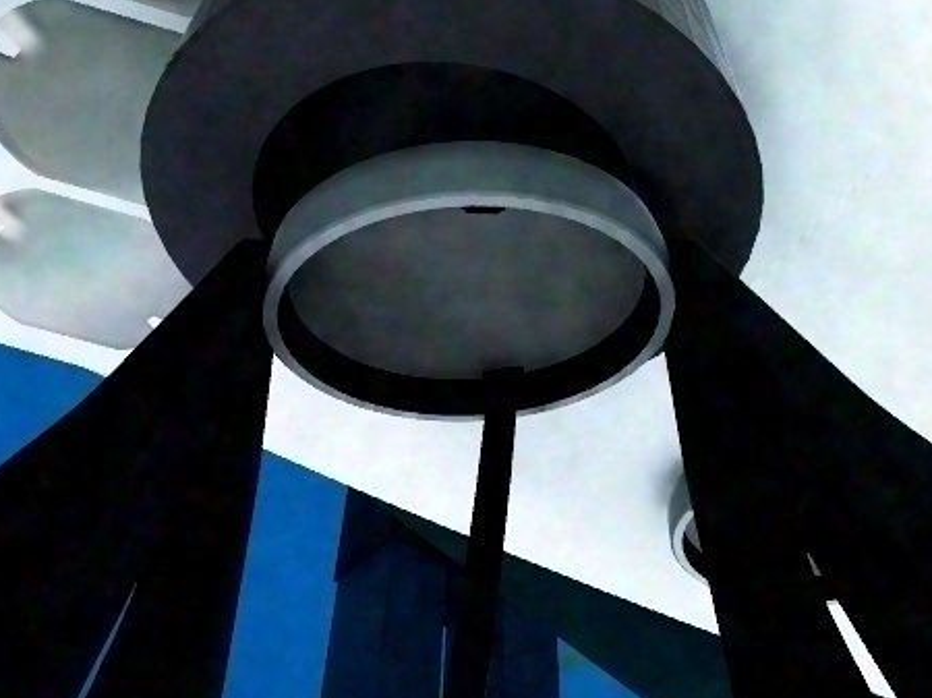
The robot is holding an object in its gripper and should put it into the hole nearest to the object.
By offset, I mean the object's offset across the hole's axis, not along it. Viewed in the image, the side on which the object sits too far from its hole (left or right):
Right
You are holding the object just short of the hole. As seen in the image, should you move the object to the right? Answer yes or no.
No
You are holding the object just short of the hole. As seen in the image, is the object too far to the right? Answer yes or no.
Yes
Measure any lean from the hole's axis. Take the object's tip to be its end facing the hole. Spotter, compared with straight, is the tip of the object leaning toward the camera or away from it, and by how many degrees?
Toward the camera, 7°
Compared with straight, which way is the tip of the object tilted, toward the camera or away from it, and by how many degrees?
Toward the camera, 7°
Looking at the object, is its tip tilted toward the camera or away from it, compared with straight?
toward
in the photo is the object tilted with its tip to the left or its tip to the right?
left
